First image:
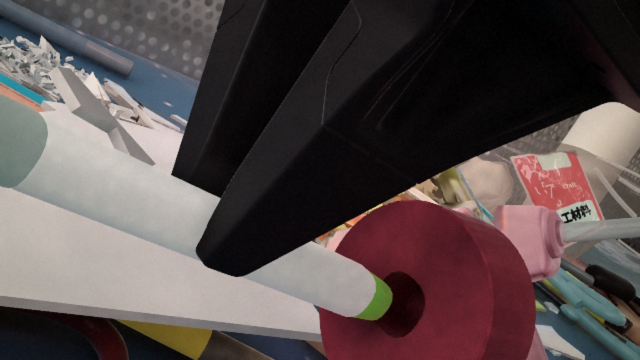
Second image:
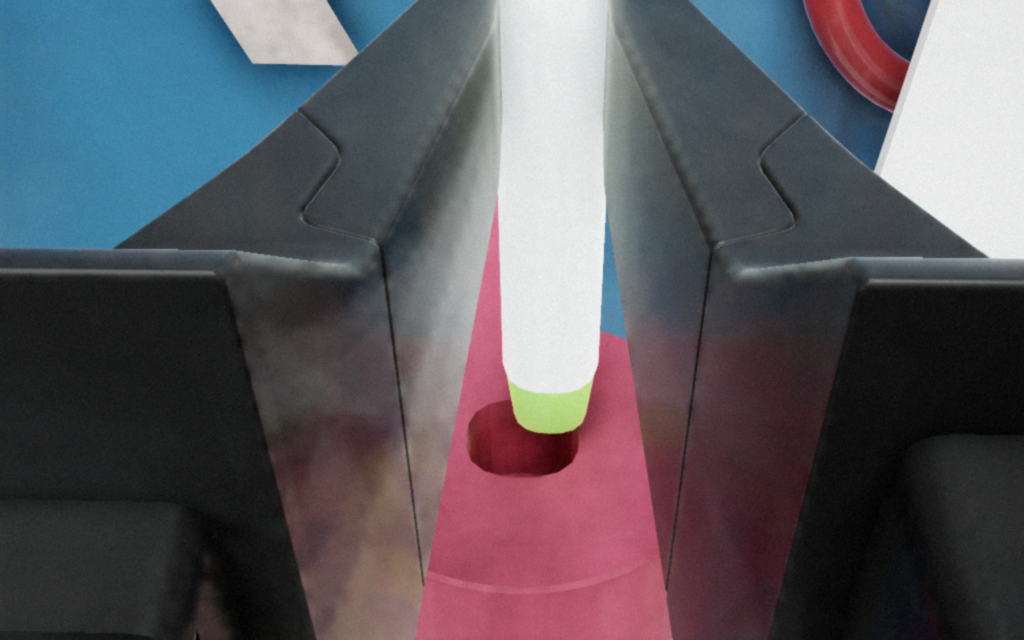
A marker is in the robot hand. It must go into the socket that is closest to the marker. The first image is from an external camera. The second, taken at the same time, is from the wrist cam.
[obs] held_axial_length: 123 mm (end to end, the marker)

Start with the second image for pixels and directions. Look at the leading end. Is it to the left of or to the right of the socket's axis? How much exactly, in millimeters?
3.5 mm right

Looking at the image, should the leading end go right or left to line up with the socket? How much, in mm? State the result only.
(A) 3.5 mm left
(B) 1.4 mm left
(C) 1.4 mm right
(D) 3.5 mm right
A

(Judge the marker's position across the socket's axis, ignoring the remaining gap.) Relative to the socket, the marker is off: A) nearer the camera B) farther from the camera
B

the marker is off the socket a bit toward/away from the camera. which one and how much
away, 1.8 mm

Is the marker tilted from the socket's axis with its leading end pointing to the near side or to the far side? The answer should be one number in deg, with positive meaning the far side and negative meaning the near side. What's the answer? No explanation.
+9

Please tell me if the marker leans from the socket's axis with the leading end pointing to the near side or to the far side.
far side
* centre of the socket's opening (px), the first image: [397, 304]
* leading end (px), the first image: [376, 300]
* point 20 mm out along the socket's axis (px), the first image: [341, 294]
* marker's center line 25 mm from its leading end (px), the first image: [313, 273]
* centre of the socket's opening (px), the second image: [522, 436]
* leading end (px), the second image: [549, 409]
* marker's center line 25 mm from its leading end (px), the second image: [551, 267]
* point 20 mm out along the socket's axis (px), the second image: [521, 311]
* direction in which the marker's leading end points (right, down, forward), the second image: [0.02, 0.69, 0.72]
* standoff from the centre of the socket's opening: 3.0 mm
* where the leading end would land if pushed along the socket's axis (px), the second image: [549, 427]
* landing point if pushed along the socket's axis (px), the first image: [384, 301]

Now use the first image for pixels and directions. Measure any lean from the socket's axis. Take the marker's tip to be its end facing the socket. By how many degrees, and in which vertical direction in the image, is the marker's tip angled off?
8° down

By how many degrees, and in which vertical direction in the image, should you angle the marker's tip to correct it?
8° up
